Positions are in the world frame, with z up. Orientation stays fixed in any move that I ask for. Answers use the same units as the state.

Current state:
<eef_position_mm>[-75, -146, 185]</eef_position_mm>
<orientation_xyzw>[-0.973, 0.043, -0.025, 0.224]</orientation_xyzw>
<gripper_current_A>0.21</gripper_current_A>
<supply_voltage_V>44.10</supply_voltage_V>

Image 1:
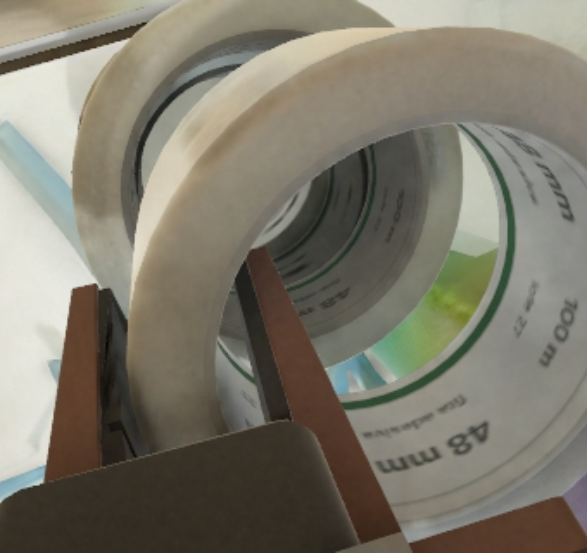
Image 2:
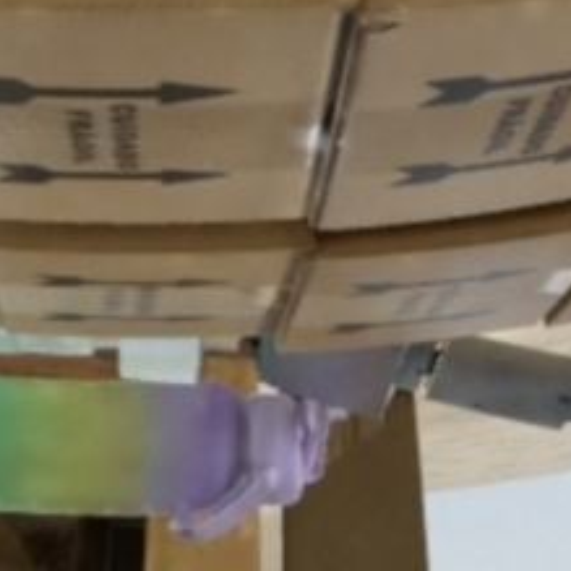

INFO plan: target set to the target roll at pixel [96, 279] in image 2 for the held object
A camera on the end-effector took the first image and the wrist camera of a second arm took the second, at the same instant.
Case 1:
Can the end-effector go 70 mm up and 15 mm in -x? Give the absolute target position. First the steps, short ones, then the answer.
Now at [-75, -146, 185]
Move by [-15, 0, 70]
x: -75 - 15 = -90
y: -146 + 0 = -146
z: 185 + 70 = 255
Answer: [-90, -146, 255]
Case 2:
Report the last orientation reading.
[-0.973, 0.043, -0.025, 0.224]
